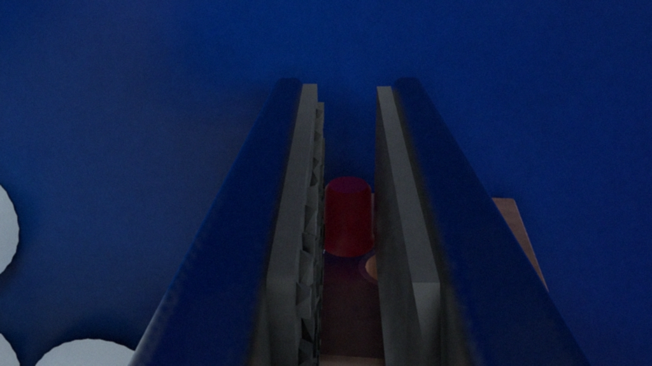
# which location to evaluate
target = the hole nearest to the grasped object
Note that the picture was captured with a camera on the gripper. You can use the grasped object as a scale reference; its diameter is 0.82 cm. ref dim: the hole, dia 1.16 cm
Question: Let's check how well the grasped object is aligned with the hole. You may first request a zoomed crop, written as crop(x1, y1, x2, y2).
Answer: crop(160, 46, 480, 366)
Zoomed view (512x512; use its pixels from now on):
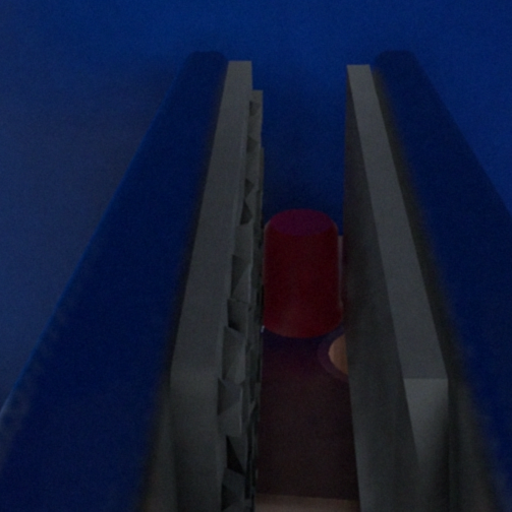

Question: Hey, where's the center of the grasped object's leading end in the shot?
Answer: (300, 315)

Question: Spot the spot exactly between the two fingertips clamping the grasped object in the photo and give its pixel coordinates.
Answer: (300, 182)

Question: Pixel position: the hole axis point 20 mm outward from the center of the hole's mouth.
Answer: (394, 160)

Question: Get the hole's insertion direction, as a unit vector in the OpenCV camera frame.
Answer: [0.02, 0.93, 0.37]

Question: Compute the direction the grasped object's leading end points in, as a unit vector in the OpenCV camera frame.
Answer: [0.01, 0.90, 0.43]

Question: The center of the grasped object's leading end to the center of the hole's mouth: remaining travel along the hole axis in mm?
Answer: 4.3 mm

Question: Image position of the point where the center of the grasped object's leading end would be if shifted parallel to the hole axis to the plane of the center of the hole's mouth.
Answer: (300, 354)

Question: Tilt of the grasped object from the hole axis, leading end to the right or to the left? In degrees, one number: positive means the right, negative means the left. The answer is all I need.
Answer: -1

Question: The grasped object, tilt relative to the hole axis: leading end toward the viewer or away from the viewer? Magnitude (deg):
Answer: away, 4°

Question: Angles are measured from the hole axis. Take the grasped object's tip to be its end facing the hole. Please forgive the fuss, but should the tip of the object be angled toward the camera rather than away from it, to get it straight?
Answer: Yes

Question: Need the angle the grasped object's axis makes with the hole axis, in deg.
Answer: 4°
